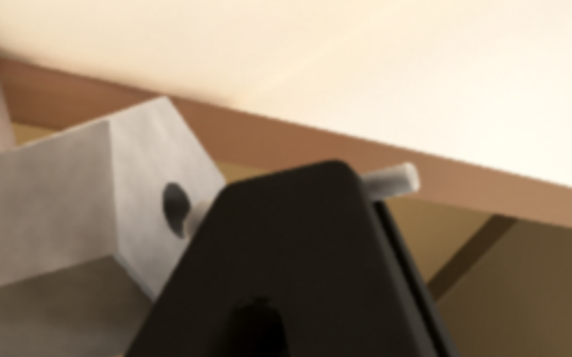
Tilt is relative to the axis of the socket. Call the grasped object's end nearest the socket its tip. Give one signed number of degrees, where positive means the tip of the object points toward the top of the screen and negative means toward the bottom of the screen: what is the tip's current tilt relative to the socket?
2

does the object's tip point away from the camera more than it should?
yes

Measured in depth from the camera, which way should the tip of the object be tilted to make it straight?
Toward the camera

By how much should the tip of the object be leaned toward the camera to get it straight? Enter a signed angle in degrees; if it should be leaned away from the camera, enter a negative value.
6°

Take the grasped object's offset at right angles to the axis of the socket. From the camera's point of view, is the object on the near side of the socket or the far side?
The near side.

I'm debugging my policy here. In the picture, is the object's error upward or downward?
Downward
